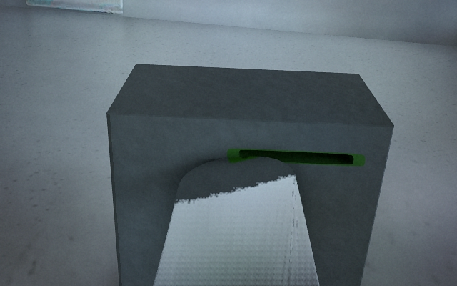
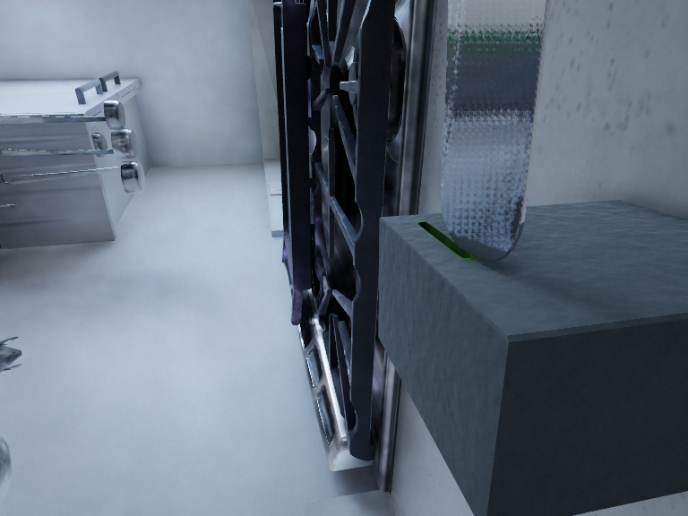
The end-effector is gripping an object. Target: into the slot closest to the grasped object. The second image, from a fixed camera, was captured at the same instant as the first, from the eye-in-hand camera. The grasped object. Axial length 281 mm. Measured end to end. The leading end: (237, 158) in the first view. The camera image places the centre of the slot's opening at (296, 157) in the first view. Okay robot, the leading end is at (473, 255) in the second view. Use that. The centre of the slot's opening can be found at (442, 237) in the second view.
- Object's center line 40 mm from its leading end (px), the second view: (486, 63)
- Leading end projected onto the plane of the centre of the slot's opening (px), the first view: (237, 157)
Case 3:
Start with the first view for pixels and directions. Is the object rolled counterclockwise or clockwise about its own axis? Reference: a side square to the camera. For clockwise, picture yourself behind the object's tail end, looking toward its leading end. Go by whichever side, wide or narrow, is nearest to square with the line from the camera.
Counterclockwise
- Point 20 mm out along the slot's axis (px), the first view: (305, 199)
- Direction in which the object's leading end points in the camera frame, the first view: [0.02, -0.42, 0.91]
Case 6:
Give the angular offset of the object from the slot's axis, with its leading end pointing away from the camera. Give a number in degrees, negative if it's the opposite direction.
1.4
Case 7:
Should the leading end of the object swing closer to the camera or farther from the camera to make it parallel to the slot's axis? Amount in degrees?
Closer, 1.4°
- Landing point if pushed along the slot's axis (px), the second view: (472, 257)
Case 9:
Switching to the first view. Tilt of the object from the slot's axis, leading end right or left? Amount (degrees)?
Right, 0.3°
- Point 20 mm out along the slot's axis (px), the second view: (446, 159)
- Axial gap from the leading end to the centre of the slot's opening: 0.6 mm
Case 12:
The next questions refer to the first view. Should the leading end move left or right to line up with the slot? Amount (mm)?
Right, 15.4 mm
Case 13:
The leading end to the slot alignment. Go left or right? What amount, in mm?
Right, 15.4 mm
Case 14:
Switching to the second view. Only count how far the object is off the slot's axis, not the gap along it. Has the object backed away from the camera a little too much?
No
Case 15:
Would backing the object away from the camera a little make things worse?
No
